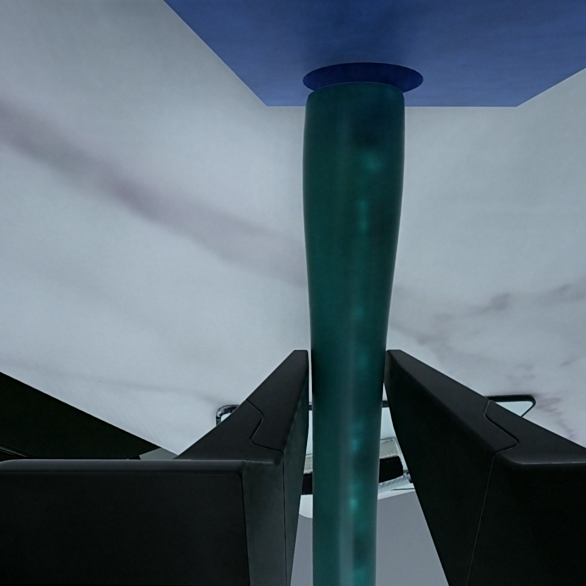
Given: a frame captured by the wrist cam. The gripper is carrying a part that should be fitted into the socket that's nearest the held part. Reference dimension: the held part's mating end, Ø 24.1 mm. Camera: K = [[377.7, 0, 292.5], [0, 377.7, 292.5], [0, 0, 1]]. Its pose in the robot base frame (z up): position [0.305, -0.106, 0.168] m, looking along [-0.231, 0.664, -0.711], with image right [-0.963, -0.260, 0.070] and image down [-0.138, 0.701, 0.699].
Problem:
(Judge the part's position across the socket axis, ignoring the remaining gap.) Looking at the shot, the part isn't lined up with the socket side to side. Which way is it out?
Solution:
Left

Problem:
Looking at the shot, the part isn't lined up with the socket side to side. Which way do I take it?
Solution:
Right

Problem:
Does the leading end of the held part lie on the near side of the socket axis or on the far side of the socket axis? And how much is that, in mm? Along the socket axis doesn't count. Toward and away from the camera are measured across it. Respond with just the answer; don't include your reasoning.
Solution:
near side, 2.5 mm

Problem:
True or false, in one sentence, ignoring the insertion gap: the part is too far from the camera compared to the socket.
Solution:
False, it is not too far from the camera.

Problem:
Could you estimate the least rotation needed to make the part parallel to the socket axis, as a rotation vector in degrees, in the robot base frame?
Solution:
[-1, 1, -3]

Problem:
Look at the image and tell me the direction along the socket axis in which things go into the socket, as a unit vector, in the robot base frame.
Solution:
[0.16, -0.85, -0.50]

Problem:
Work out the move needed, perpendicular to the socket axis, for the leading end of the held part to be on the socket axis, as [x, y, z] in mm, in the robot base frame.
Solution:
[-2.2, 0.6, -1.7]

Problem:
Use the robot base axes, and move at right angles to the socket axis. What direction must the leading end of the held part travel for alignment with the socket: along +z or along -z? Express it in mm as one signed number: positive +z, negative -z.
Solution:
-1.7
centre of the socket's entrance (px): (361,82)
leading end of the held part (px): (354,92)
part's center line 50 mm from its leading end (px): (350,303)
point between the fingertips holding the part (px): (339,367)
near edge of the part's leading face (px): (354,78)
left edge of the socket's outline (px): (302,82)
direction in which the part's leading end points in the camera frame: [-0.02, -0.97, -0.25]
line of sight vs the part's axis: 77 deg
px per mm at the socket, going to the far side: 1.3
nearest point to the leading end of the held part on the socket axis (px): (360,95)
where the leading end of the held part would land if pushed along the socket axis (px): (355,79)
